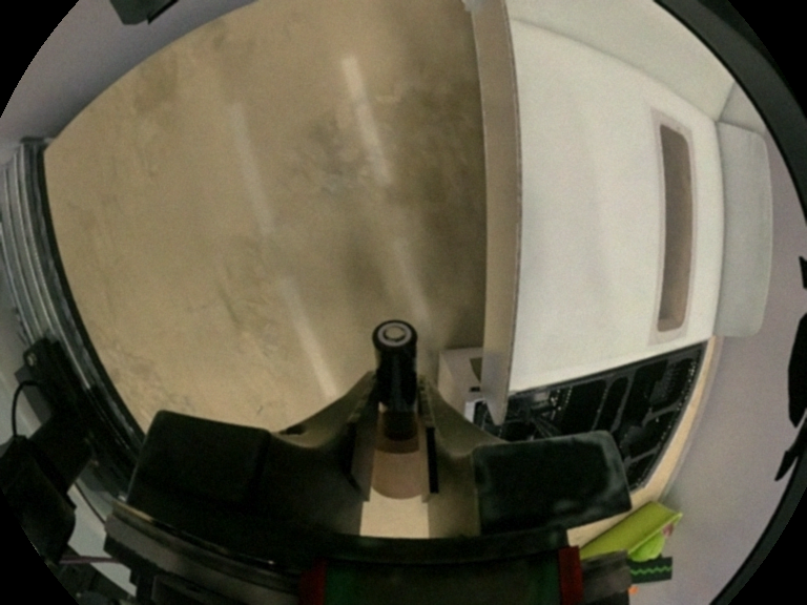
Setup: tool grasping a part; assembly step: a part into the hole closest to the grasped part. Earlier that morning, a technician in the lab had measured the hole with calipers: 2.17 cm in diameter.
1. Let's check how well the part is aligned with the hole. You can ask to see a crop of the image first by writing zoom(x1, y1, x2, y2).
zoom(320, 290, 490, 460)
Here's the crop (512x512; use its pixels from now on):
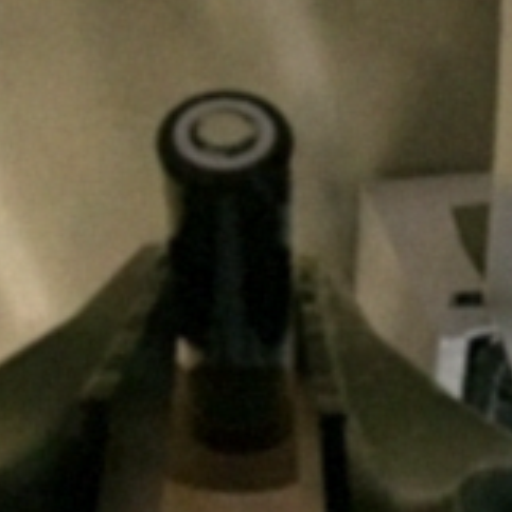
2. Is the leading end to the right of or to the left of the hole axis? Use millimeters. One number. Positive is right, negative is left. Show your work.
Leading end at (237, 388), hole at (239, 416)
Gap along the axis ≈ 6.3 mm
Pushed straight in, it lands at (238, 414)
Its miss has a component of 1.4 px left
Scale that way ≈ 5.41 px/mm
Offset = 1.4 / 5.41 = 0.3 mm
Answer: -0.3
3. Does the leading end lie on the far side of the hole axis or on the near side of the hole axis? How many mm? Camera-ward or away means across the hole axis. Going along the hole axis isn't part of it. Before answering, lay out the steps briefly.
Leading end at (237, 388), hole at (239, 416)
Gap along the axis ≈ 6.3 mm
Pushed straight in, it lands at (238, 414)
Its miss has a component of 2.2 px to the far side
Scale that way ≈ 3.39 px/mm
Offset = 2.2 / 3.39 = 0.6 mm
Answer: far side, 0.6 mm
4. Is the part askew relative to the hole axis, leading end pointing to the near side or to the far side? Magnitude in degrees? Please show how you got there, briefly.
If it were straight, the part would be seen about 51° from end-on
It's seen about 31° from end-on
Its back end leans 51 - 31 = 20° to the near side, so its leading end points to the far side
Answer: far side, 20°
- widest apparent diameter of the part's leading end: 101 px
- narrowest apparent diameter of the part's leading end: 84 px
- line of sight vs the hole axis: 50°
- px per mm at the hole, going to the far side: 3.4
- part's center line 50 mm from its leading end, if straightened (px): (231, 140)
